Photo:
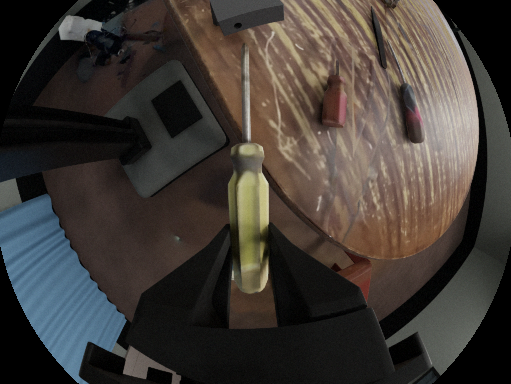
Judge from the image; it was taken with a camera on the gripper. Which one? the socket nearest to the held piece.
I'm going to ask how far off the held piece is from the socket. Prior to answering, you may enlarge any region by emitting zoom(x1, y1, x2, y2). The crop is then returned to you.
zoom(200, 0, 300, 100)
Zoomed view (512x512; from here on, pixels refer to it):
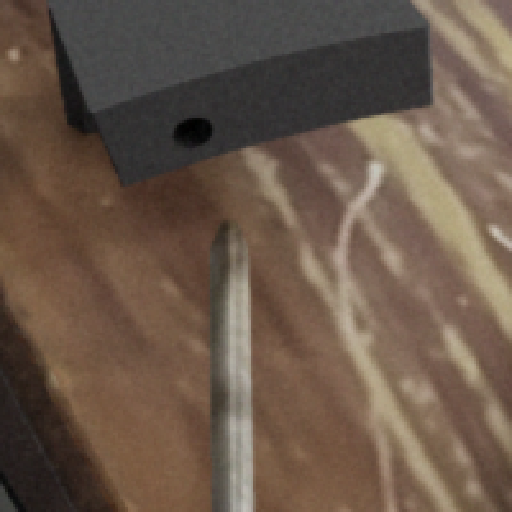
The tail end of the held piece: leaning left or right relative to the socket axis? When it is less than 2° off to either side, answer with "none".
Left
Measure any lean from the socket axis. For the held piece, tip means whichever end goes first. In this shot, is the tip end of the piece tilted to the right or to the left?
It's tilted to the right.
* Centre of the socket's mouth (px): [193, 132]
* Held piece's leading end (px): [228, 221]
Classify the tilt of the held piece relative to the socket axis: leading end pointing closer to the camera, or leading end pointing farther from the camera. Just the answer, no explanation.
Closer
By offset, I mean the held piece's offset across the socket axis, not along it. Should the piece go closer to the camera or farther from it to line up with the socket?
Closer
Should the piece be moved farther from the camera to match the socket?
No
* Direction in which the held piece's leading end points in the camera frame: [-0.02, -0.99, -0.17]
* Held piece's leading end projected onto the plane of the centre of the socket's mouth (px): [192, 143]
